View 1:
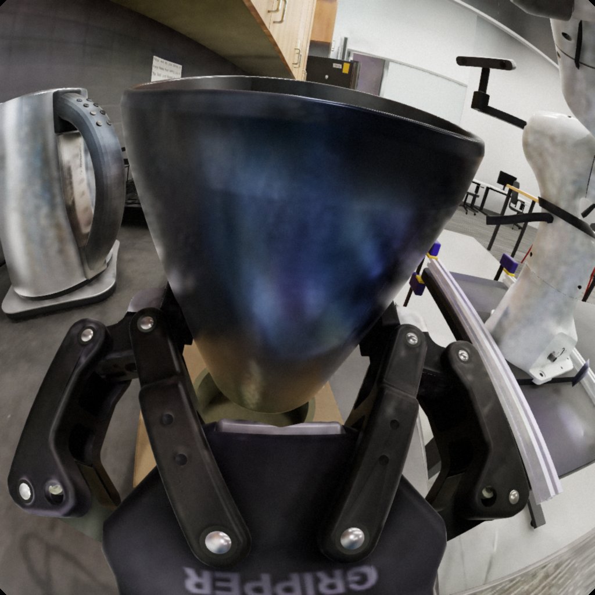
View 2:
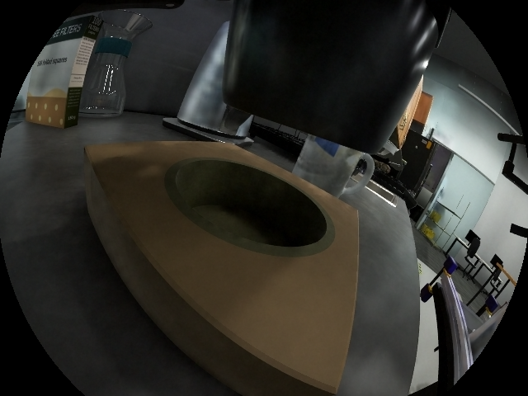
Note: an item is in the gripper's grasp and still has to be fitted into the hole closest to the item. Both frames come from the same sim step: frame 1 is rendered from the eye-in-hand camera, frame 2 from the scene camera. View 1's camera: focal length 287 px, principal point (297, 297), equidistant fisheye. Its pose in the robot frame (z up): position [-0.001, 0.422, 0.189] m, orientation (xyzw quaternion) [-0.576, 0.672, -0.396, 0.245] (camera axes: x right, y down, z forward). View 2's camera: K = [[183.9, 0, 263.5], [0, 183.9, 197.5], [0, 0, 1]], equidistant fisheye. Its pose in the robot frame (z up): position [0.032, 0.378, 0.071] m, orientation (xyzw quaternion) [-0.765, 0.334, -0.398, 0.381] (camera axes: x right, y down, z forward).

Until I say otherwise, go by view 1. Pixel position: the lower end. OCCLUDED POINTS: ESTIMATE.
(268, 362)
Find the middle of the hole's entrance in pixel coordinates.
(252, 398)
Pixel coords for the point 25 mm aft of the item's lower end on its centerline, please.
(271, 333)
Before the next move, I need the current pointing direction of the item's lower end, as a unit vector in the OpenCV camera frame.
[-0.14, 0.70, 0.70]
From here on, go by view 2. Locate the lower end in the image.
(302, 120)
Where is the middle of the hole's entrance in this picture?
(255, 191)
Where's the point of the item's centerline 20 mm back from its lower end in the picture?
(318, 71)
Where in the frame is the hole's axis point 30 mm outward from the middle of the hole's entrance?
(281, 127)
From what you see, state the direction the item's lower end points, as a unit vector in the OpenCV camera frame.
[-0.25, 0.81, 0.53]
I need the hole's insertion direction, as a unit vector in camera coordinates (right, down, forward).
[-0.35, 0.85, 0.39]
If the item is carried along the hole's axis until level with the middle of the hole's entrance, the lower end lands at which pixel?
(267, 200)
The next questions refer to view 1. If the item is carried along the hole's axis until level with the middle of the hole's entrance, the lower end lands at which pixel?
(265, 400)
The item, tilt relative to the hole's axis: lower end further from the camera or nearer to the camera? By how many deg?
9.9° further
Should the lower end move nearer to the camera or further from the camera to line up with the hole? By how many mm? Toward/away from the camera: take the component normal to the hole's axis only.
0.9 mm further
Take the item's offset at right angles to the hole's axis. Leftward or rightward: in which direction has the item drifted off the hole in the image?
Rightward
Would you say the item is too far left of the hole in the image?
No
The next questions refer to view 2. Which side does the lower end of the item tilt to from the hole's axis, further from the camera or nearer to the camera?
further
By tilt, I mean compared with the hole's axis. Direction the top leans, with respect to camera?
Toward the camera.
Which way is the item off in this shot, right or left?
It's off to the right.
